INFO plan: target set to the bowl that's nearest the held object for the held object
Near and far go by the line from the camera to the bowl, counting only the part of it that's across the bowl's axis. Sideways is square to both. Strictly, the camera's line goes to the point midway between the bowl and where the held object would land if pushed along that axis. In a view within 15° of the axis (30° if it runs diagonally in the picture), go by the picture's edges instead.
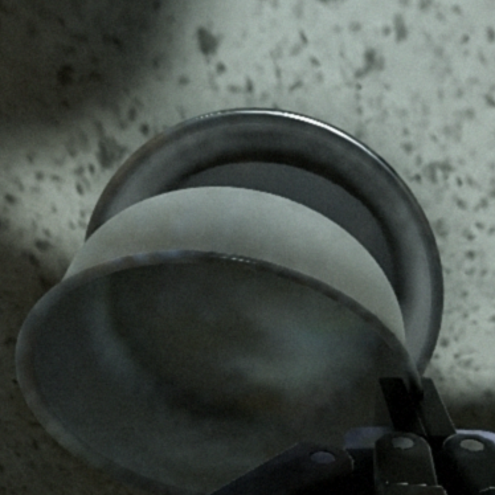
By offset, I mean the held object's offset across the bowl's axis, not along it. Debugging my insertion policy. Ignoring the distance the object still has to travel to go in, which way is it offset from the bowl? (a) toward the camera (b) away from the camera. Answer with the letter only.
a
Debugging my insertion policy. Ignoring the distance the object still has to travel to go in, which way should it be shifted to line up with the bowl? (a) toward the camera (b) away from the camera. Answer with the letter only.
b
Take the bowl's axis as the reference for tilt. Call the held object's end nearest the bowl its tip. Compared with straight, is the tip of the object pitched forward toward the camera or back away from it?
The tip is pitched forward toward the camera.
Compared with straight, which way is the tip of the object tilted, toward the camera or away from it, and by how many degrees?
Toward the camera, 20°
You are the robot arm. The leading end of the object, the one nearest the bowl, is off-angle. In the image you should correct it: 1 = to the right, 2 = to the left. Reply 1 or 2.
1
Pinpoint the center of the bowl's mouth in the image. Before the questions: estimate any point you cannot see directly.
(258, 311)
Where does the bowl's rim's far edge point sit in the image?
(200, 441)
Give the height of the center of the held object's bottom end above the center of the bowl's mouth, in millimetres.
23.6 mm
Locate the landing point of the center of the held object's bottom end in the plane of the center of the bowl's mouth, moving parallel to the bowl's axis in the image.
(250, 291)
